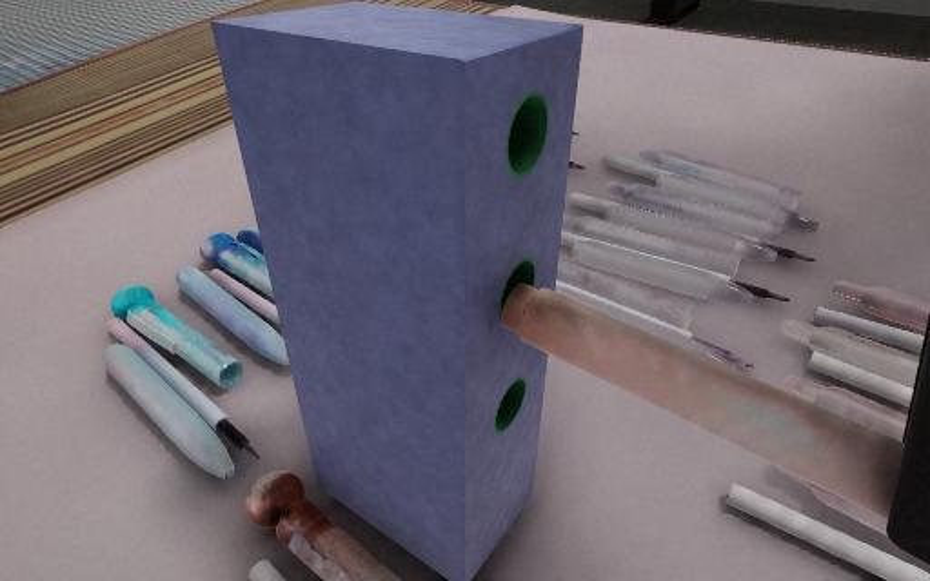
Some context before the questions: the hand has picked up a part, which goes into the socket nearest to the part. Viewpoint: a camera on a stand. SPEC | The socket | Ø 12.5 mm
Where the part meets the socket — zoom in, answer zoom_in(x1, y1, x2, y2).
zoom_in(430, 120, 790, 480)
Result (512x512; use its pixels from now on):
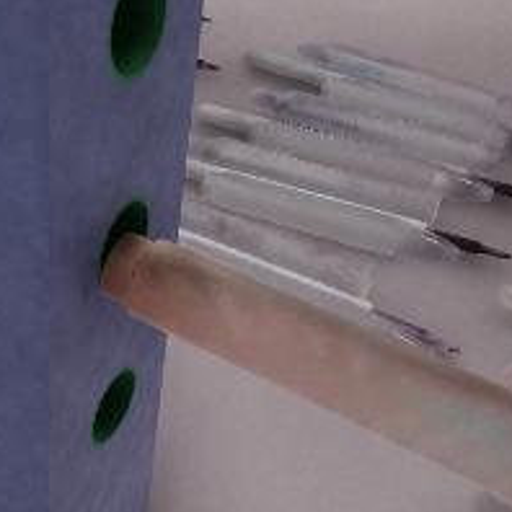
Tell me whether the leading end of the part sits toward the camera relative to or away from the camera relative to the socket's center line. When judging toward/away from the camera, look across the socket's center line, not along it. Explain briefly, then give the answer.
Leading end at (118, 263), socket at (125, 244)
Gap along the axis ≈ 1.2 mm
Pushed straight in, it lands at (111, 260)
Its miss has a component of 7.2 px toward the camera
Scale that way ≈ 3.0 px/mm
Offset = 7.2 / 3.0 = 2.4 mm
Answer: toward
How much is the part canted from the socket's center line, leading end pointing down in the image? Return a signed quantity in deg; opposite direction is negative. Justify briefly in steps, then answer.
Leading end at (118, 263)
30 mm back along its center line: (335, 363)
If it were straight, that would be at (339, 350)
The difference has a component of 13.6 px down in the image
At about 8.55 px/mm, that's 13.6 / 8.55 = 1.6 mm
Its tail end leans asin(1.6 / 30) = 3° that way, so its leading end points up in the image
Answer: -3
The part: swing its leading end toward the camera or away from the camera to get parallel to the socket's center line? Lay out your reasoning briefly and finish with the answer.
If it were straight, the part would be seen about 66° from end-on
It's seen about 69° from end-on
Its tail end leans 69 - 66 = 3° away from the camera, so its leading end points toward the camera
Answer: away
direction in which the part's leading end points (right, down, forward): [-0.81, -0.38, 0.44]
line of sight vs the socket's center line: 66°
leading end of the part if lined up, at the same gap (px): (132, 247)
